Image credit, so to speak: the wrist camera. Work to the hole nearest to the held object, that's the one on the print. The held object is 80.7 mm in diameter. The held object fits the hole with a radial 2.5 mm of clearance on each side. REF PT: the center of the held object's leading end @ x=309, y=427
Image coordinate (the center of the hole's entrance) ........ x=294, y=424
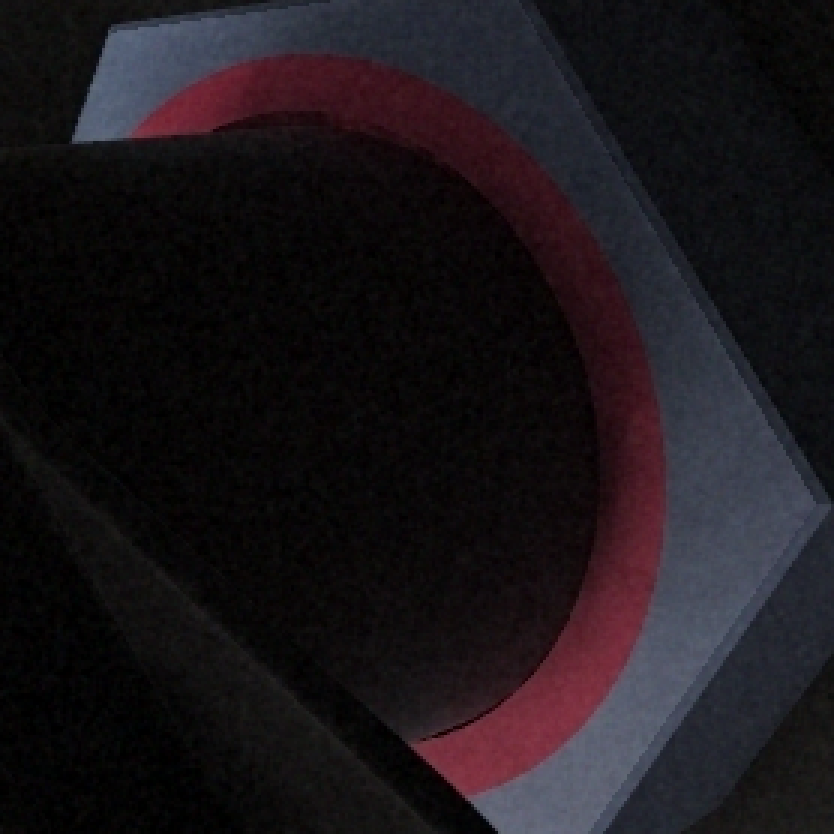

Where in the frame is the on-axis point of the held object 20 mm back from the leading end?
x=210, y=449
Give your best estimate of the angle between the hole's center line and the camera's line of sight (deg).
40
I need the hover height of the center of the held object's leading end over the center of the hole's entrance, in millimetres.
1.7
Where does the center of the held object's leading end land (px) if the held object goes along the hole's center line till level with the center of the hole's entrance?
x=317, y=425
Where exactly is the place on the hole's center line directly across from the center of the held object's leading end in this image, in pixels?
x=286, y=426
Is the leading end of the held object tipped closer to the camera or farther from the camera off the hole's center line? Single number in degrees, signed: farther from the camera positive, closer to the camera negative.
+1
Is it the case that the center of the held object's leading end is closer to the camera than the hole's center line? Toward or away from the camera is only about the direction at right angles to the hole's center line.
Yes
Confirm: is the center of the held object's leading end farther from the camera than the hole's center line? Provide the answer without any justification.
No
